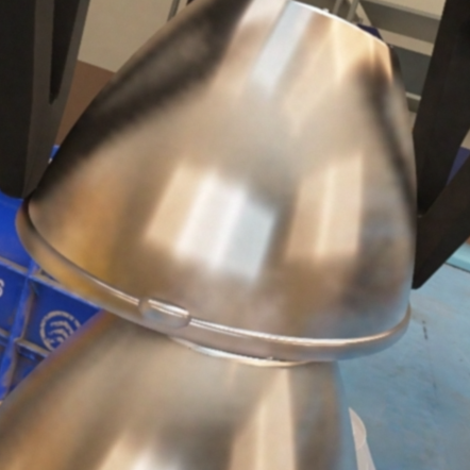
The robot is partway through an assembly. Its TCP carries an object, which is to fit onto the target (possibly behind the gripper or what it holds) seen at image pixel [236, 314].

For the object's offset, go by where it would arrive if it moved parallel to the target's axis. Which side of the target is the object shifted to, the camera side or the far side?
The far side, 19.9 mm.

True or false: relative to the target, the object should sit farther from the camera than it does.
False

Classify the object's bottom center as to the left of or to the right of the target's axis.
left
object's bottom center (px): [236, 255]
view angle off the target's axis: 71 deg
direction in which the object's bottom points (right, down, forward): [-0.35, 0.91, 0.23]
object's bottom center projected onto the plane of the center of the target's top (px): [228, 277]
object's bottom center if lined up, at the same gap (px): [245, 286]

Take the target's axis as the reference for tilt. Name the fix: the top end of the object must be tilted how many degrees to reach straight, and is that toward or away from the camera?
7 degrees away from the camera

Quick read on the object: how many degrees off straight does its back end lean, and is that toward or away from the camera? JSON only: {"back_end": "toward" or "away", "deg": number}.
{"back_end": "toward", "deg": 7}
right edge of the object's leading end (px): [403, 306]
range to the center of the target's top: 8.1 cm
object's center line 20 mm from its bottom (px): [267, 157]
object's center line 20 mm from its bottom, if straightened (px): [268, 156]
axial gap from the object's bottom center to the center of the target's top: 4.6 mm
